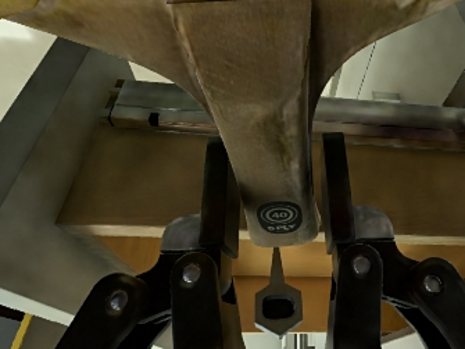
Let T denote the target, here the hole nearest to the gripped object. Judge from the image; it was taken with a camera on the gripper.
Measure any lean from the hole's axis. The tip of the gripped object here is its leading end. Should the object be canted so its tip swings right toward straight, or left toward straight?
Left

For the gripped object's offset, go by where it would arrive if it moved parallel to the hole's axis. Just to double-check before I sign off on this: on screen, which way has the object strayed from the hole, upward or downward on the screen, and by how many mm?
Downward, 5 mm

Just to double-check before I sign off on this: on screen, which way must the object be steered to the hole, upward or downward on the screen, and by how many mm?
Upward, 5 mm

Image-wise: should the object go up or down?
Up
